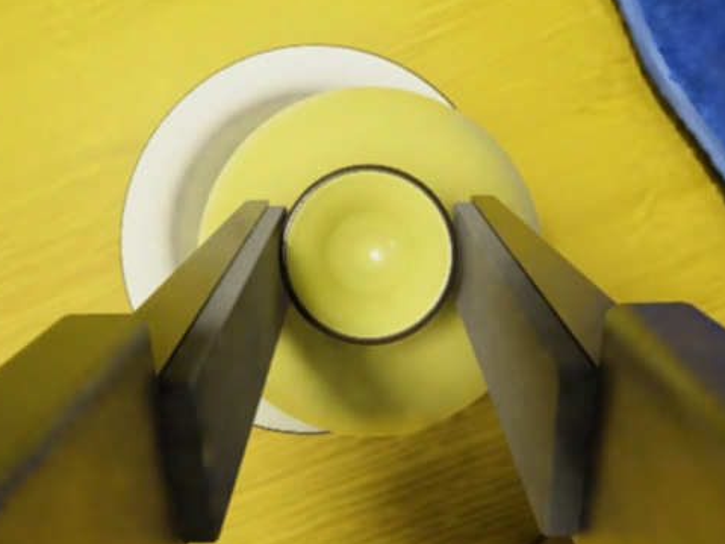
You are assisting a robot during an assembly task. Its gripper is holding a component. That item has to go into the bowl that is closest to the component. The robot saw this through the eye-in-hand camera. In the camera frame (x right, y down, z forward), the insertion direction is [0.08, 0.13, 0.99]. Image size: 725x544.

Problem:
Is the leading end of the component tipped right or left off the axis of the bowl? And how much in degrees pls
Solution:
4 degrees left
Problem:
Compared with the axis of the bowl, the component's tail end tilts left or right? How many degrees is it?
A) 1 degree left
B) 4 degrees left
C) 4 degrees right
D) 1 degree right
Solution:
C
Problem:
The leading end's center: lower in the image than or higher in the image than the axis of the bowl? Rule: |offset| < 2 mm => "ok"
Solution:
Lower
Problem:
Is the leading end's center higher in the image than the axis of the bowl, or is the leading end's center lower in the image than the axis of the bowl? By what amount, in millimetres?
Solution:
5.5 mm lower
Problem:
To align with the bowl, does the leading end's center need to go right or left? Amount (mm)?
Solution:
14.9 mm left
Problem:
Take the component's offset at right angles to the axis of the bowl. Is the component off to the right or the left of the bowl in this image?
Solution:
The right
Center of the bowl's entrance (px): [307, 229]
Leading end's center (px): [369, 252]
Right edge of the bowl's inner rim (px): [495, 228]
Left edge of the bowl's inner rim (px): [129, 230]
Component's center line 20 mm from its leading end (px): [368, 252]
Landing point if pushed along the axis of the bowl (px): [370, 252]
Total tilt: 4 degrees
